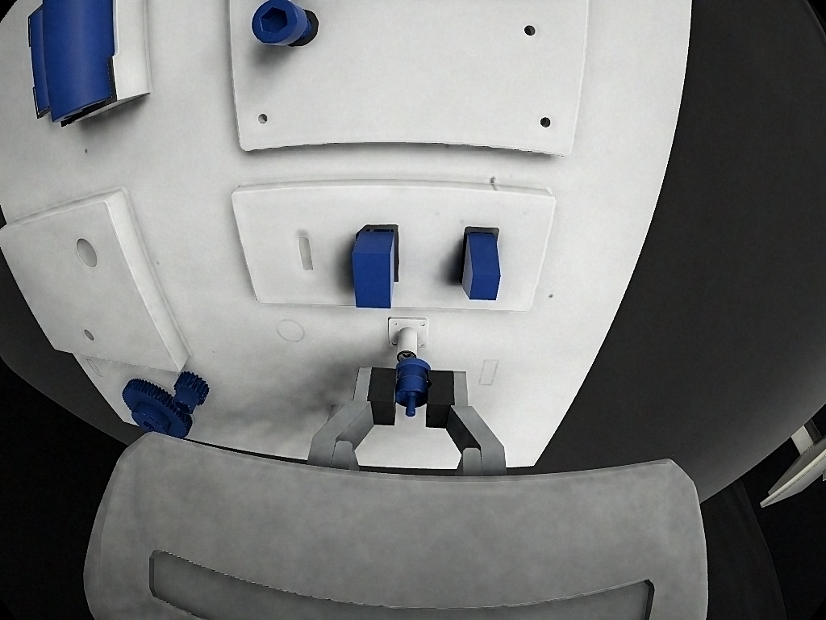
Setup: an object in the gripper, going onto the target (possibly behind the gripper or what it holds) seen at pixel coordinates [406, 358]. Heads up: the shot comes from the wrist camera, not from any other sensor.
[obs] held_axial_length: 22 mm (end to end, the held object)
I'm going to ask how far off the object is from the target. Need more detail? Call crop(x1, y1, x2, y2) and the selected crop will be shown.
crop(370, 330, 480, 440)
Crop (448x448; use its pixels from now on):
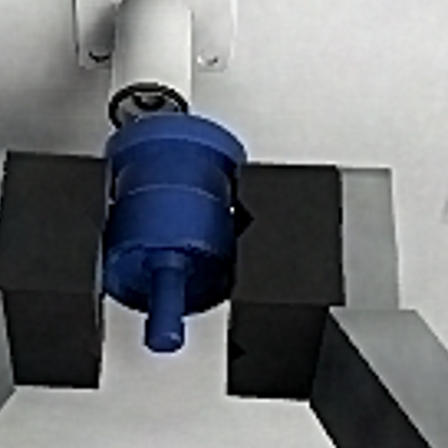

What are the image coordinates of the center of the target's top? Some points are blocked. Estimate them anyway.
(148, 115)

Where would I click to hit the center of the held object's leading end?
(175, 157)

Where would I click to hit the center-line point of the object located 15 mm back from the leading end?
(167, 280)

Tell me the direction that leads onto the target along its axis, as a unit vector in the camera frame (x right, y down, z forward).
[0.03, -0.62, 0.79]

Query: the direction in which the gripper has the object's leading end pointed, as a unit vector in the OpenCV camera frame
[0.05, -0.66, 0.75]

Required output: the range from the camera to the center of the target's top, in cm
14.7 cm

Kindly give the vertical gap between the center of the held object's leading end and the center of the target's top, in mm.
5.9

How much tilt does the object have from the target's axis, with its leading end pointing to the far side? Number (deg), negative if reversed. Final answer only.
-3

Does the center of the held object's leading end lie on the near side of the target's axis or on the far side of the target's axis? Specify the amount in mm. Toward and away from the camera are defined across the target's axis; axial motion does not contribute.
0.2 mm to the near side

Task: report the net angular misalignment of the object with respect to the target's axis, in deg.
3
